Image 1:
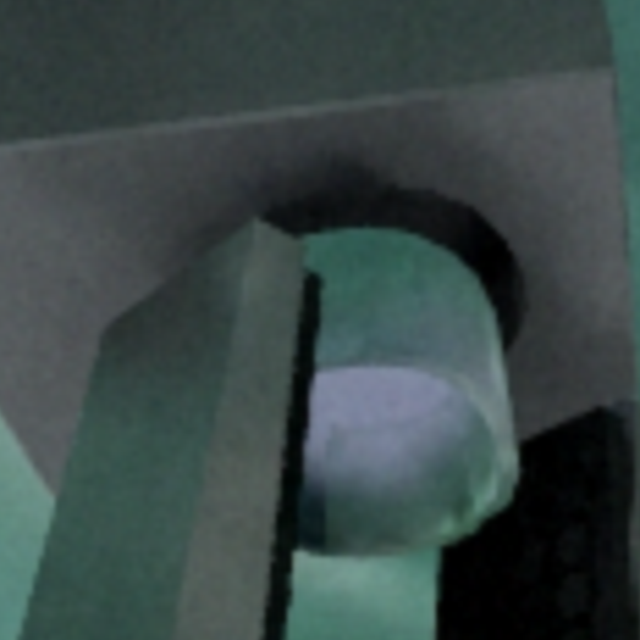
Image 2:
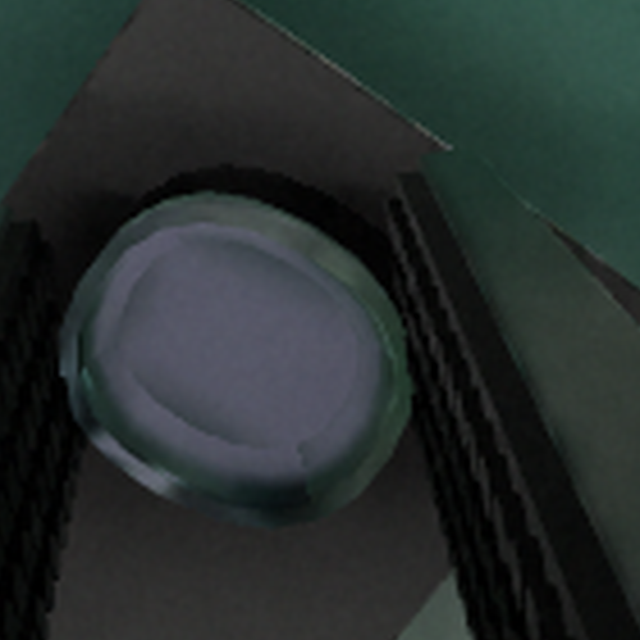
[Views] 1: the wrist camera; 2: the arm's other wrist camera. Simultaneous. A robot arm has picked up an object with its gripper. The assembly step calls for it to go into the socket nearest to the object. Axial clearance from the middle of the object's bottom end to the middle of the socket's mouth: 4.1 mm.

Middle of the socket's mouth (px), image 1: (376, 296)
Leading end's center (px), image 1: (359, 331)
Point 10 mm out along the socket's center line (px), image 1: (379, 398)
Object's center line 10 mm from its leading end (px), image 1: (365, 433)
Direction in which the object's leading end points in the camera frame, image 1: [-0.04, -0.66, 0.75]
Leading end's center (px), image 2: (239, 339)
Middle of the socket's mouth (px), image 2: (257, 321)
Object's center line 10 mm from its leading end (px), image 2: (237, 362)
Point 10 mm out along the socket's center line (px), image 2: (261, 351)
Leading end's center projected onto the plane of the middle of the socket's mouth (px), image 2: (238, 327)
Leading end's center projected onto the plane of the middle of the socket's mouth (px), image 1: (358, 291)
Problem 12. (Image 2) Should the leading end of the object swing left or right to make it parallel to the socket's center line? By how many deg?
Left, 1.8°
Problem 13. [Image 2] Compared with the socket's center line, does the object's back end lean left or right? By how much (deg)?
Left, 1.8°
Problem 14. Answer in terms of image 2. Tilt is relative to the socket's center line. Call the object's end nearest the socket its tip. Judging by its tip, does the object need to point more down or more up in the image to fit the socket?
up
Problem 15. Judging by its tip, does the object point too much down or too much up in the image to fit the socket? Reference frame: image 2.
down
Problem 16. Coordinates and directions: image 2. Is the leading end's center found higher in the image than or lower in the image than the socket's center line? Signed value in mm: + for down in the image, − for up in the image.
1
